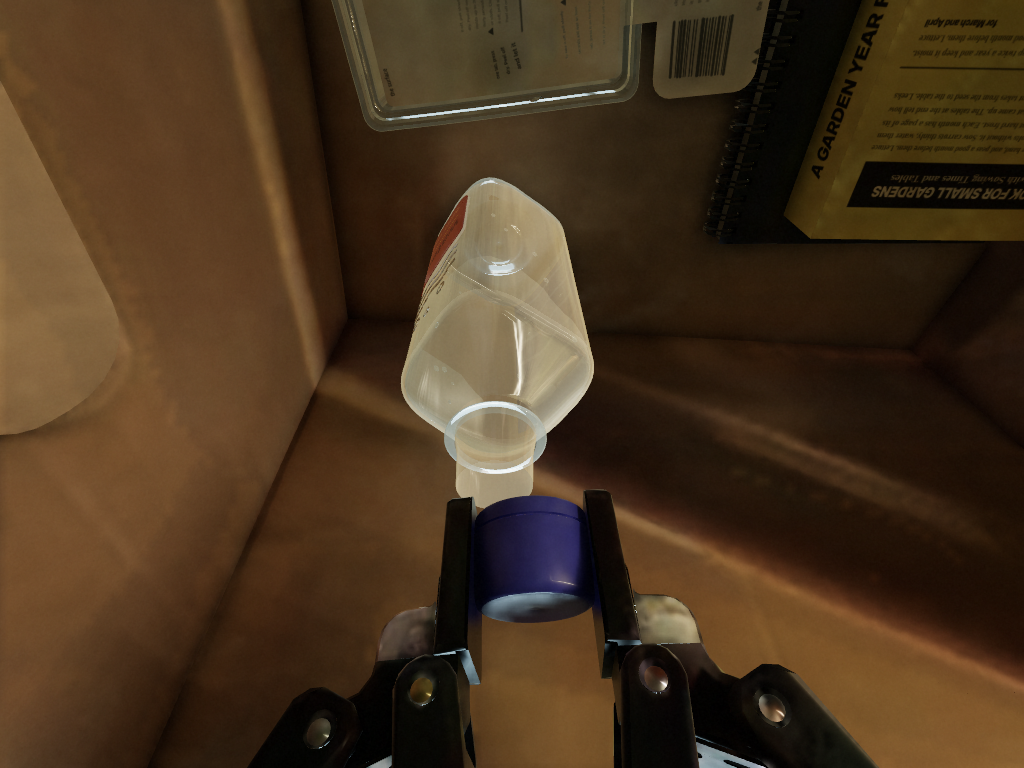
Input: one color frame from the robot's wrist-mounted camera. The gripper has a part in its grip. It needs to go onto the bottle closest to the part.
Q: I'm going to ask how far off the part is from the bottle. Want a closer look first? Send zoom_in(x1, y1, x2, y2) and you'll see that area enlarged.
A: zoom_in(400, 310, 690, 600)
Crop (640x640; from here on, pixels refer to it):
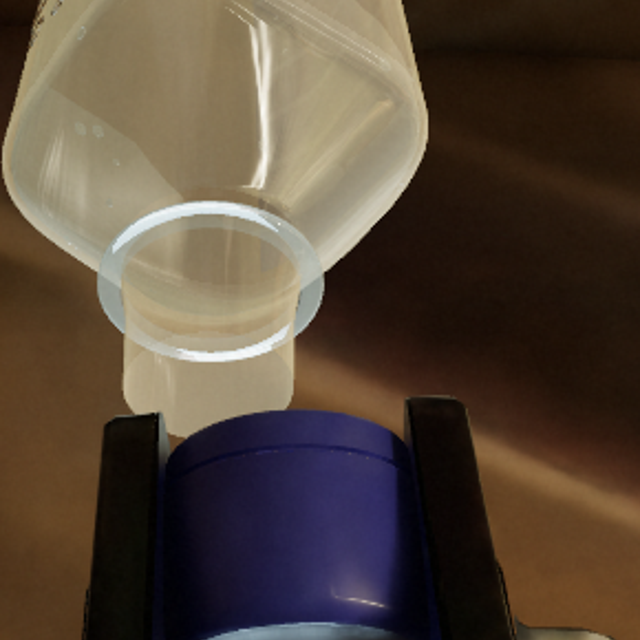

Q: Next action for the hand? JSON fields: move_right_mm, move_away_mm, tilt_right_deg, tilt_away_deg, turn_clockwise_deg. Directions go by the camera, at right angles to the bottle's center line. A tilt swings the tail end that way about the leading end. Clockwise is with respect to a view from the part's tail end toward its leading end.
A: {"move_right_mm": -9.8, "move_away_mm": 6.9, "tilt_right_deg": -1, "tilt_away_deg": -10, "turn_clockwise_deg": 0}
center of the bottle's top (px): (208, 388)
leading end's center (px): (287, 463)
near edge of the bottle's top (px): (206, 331)
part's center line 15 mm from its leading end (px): (295, 593)
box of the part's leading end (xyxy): [164, 406, 411, 511]
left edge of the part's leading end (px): (164, 467)
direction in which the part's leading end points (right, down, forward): [-0.03, -0.77, 0.64]
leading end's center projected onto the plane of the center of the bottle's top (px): (282, 354)
